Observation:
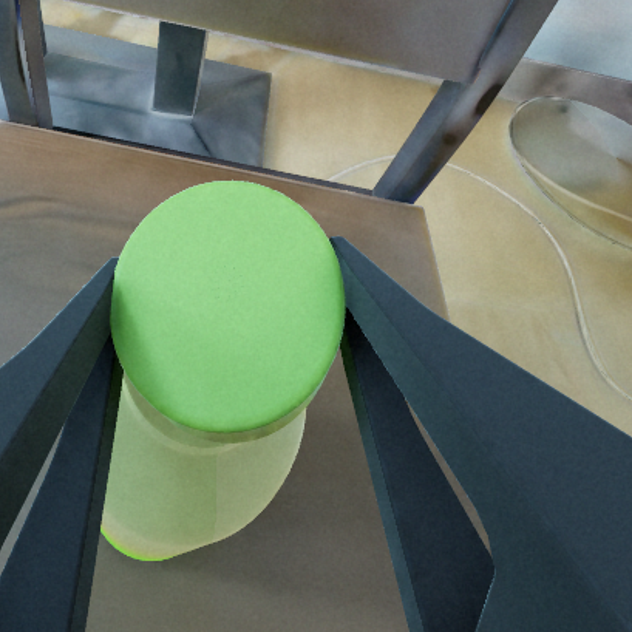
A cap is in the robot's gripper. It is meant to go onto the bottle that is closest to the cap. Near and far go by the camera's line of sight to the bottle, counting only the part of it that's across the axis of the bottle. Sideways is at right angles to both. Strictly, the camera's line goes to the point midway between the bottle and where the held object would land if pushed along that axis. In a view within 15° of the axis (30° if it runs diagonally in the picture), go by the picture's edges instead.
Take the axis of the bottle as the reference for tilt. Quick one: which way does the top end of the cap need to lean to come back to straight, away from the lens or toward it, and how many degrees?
Away from the lens, 9°
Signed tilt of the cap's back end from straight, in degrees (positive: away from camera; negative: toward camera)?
-9°
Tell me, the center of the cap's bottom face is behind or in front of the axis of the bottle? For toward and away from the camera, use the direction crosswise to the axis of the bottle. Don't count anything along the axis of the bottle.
Behind
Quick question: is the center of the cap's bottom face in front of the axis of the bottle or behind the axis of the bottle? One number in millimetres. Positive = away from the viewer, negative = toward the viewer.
+5.0
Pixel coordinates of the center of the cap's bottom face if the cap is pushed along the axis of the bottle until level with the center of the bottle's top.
(227, 323)
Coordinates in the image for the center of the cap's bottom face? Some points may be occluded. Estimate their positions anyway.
(231, 314)
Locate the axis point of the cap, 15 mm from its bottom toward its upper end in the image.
(227, 294)
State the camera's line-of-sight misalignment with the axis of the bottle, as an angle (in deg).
18°
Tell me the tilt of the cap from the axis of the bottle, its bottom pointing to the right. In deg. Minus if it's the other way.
+10
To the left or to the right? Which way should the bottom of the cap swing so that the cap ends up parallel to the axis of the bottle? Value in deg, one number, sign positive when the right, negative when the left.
-10
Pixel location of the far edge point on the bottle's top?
(241, 262)
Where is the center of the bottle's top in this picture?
(208, 338)
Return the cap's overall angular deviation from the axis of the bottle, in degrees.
13°
